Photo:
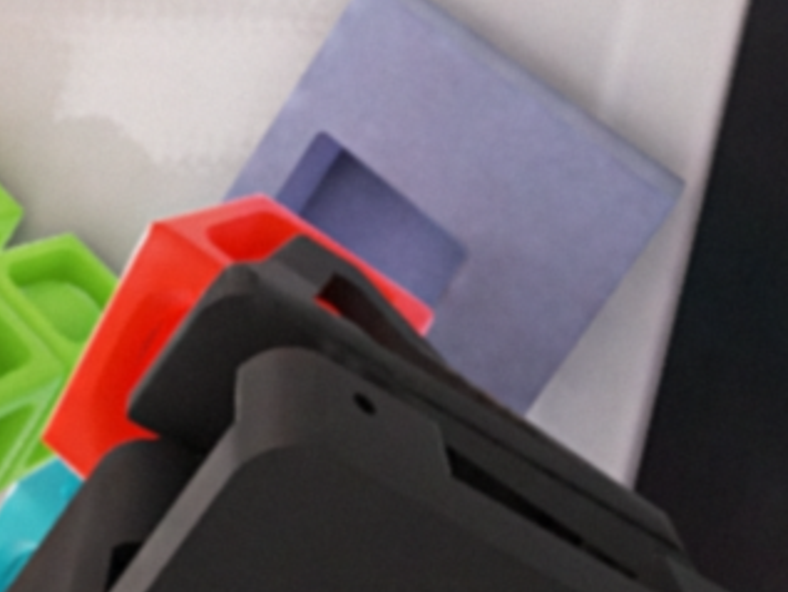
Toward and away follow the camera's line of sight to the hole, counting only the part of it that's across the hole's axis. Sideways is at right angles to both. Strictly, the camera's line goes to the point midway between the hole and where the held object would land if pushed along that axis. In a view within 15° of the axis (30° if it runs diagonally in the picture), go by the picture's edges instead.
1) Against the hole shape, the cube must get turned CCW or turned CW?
CW

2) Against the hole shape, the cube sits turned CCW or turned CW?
CCW

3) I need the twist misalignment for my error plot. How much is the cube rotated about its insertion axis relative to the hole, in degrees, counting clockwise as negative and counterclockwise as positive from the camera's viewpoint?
6°

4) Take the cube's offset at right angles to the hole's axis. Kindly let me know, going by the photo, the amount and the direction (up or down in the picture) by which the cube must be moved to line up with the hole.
Up, 9.6 mm

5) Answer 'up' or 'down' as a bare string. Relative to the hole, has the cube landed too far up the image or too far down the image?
down
